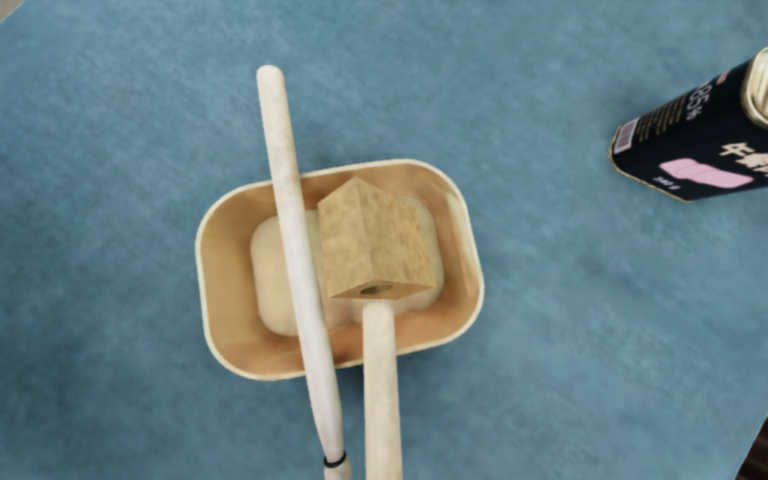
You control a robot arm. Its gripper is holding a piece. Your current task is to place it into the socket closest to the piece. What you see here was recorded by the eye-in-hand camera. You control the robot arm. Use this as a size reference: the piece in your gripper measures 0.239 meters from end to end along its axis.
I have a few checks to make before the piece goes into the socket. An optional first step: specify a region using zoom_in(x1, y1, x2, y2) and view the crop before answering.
zoom_in(300, 250, 480, 430)
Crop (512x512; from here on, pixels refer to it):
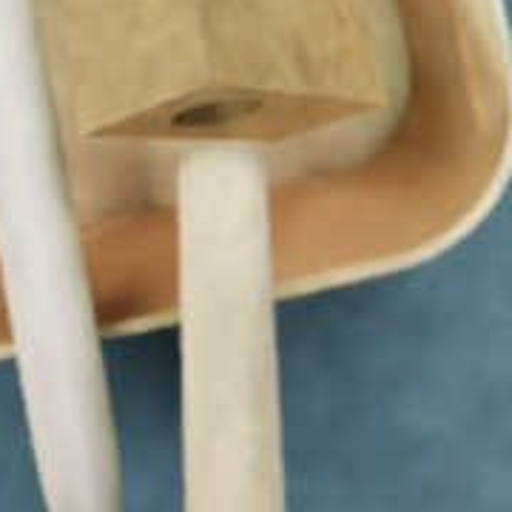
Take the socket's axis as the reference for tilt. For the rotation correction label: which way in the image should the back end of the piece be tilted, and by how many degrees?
Right, 9°
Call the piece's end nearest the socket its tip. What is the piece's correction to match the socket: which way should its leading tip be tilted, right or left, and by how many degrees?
Left, 9 degrees
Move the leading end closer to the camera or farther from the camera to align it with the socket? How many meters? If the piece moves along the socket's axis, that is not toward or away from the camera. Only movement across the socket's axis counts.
Hard to tell from this view: somewhere between 0.0050 m closer and 0.0060 m farther. A closer look or another angle would help.
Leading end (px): (220, 148)
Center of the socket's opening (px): (217, 112)
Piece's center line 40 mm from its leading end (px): (228, 404)
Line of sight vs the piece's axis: 80°
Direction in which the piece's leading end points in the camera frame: [-0.04, -0.92, 0.39]
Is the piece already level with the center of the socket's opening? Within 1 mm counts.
No
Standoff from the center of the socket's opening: 0.0063 m
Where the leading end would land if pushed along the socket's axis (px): (214, 113)
